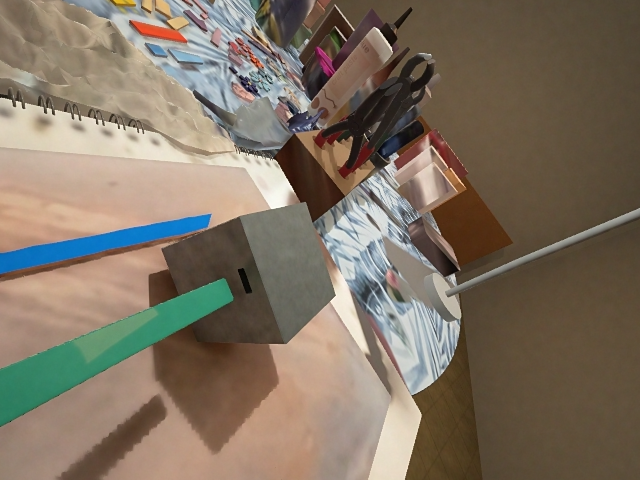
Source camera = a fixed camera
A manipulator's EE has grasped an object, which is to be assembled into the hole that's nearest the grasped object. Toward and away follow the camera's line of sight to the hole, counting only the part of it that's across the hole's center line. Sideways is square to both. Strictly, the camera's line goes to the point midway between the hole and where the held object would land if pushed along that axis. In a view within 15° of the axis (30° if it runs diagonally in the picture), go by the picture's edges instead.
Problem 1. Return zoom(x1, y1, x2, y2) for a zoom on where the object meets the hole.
zoom(150, 250, 280, 380)
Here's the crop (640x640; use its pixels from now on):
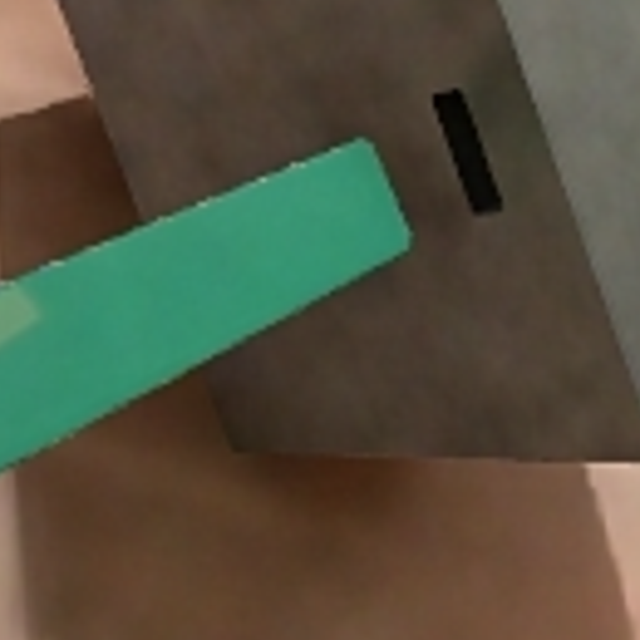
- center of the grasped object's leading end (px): (384, 194)
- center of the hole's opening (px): (467, 153)
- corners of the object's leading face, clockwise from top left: (346, 147), (370, 134), (423, 243), (399, 254)
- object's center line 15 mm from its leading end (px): (221, 272)
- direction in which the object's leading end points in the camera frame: [0.34, -0.14, 0.93]
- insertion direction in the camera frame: [0.50, -0.24, 0.83]

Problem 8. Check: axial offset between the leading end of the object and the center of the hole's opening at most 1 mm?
no
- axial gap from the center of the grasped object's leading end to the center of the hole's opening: 6.4 mm
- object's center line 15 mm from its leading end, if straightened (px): (196, 290)
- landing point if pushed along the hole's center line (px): (449, 161)

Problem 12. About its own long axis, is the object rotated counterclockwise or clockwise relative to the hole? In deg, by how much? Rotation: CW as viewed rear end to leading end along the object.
11.3° counterclockwise

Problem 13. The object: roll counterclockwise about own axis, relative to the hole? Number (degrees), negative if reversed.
+11.3

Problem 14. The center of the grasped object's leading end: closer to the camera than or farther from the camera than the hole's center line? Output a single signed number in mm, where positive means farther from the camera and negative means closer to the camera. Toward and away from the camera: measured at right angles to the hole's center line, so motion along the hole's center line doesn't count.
+2.5

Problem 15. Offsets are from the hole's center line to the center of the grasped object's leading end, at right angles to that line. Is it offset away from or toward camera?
Away

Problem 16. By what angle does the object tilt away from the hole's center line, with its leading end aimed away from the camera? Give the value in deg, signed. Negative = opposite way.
+11.9

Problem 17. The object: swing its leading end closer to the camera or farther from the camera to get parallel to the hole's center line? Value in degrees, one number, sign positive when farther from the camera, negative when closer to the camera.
-11.9
